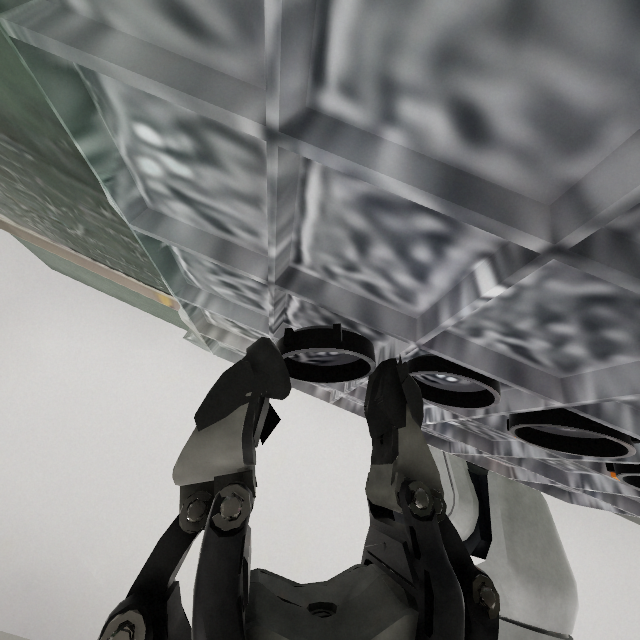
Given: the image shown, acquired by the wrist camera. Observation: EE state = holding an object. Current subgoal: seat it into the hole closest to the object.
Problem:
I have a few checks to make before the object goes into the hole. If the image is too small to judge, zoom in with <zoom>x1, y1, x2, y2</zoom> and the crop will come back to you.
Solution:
<zoom>220, 160, 530, 470</zoom>
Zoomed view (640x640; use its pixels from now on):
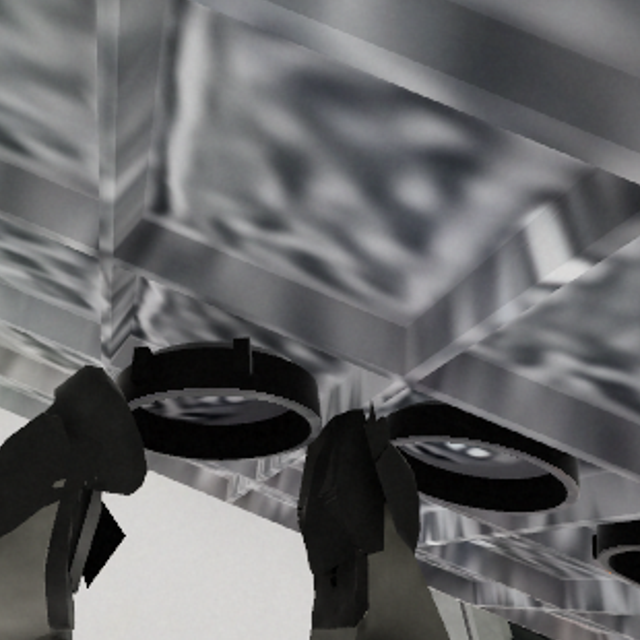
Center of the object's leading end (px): (215, 384)
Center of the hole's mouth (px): (226, 371)
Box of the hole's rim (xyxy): [110, 263, 396, 445]
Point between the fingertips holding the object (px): (218, 403)
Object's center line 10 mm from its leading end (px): (215, 424)
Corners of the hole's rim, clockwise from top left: (112, 263), (396, 381), (304, 445), (110, 364)
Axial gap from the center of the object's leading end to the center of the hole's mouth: 0.9 cm
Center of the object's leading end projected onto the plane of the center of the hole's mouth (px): (228, 351)

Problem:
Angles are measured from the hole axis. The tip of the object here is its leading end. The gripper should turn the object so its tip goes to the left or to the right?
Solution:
So the tip goes to the right.

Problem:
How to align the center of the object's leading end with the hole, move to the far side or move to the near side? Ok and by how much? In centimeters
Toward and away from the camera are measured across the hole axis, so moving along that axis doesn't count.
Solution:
Far side, 1.1 cm
